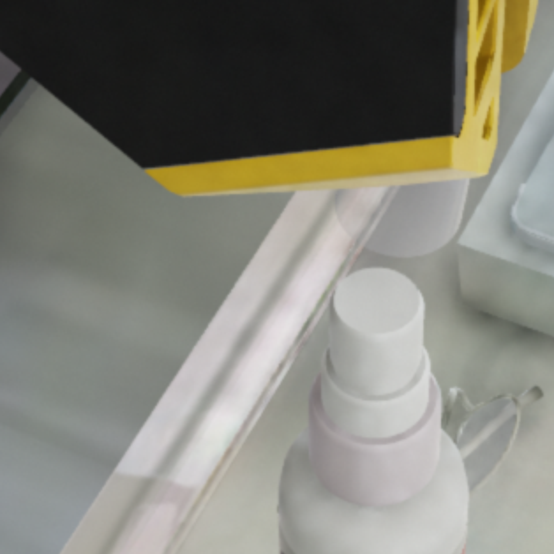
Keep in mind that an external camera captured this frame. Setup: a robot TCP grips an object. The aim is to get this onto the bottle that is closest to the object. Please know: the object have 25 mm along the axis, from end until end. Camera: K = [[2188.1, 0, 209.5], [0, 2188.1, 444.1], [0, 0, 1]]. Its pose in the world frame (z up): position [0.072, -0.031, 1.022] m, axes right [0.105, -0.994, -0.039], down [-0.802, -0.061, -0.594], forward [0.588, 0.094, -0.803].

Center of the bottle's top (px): (377, 299)
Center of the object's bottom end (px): (398, 207)
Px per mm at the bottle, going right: 7.5
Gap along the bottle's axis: 15.8 mm
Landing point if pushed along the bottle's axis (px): (394, 287)

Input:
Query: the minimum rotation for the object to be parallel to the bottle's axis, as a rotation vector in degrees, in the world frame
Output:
[-6, 2, 0]

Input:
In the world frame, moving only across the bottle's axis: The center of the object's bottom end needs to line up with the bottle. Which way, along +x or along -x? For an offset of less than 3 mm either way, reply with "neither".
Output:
neither

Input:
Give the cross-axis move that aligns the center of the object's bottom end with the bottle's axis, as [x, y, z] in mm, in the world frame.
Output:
[-2.2, 2.2, 0.0]

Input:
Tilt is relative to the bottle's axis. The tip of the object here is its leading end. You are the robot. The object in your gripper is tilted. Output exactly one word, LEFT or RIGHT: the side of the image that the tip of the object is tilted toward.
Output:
LEFT

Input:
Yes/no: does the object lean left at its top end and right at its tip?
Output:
no

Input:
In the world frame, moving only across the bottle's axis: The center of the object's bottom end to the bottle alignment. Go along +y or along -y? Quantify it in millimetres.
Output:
2.2 mm +y

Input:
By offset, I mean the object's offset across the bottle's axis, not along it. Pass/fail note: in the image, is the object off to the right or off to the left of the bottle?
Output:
Off to the right

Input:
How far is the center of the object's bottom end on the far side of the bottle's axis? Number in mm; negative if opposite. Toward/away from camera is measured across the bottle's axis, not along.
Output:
2.2
